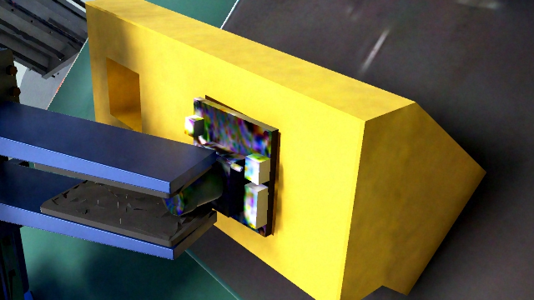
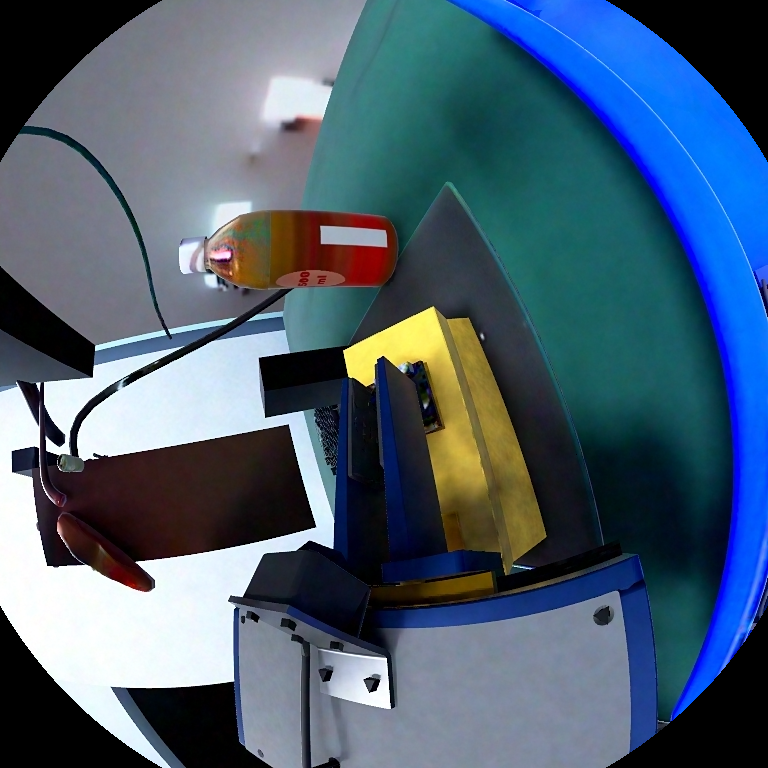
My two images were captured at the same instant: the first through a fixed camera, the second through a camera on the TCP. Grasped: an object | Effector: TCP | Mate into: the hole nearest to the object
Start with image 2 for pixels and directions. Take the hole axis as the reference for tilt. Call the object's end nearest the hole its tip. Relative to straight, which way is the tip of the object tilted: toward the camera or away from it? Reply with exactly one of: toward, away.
toward

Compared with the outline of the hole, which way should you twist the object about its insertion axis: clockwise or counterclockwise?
Twist it clockwise.

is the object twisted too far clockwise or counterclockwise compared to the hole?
counterclockwise

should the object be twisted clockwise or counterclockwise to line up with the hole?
clockwise
